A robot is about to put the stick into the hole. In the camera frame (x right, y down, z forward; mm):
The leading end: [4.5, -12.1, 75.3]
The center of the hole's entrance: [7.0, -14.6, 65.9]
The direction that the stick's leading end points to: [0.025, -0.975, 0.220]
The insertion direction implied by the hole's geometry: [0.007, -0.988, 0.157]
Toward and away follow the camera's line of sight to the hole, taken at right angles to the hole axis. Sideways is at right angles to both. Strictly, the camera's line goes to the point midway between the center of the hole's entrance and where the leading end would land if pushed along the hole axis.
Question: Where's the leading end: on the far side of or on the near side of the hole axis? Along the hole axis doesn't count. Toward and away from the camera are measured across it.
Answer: far side

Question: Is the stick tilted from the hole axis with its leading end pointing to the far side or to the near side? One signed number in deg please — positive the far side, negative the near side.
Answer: 4

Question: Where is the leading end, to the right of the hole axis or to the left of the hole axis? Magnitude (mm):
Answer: 3 mm left

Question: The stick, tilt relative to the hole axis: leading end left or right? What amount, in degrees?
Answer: 1° right
